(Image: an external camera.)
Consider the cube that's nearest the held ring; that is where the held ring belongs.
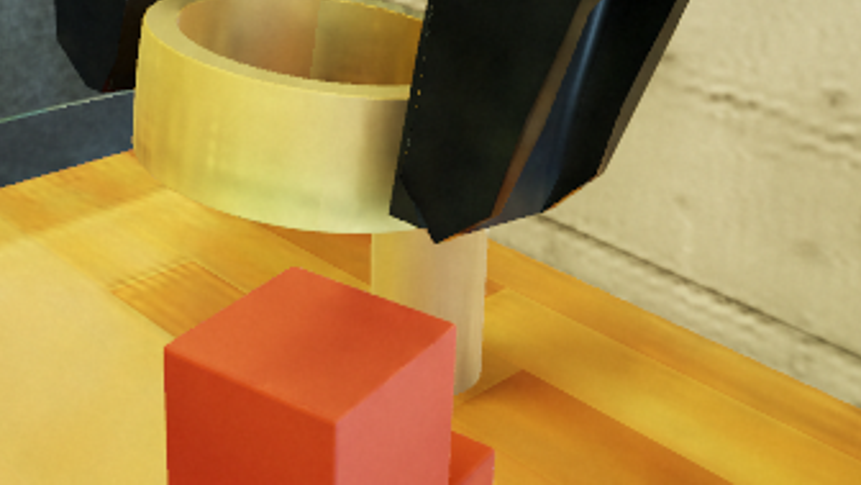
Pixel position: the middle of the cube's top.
(312, 332)
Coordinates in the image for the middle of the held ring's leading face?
(309, 156)
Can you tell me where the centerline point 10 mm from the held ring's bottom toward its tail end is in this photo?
(321, 75)
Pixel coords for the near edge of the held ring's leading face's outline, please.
(310, 232)
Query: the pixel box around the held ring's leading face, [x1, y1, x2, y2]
[132, 95, 483, 234]
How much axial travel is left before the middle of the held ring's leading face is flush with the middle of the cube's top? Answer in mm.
32.3 mm
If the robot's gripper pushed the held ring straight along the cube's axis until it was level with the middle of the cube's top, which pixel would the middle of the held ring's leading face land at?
(310, 392)
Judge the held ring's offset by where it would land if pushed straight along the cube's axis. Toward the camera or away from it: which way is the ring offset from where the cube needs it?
Toward
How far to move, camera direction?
14.4 mm away from the camera.
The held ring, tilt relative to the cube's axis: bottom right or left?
Left
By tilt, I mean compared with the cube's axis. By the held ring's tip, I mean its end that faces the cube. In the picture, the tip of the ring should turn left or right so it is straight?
right
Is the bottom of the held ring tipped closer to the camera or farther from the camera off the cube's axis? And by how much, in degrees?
1 degree closer
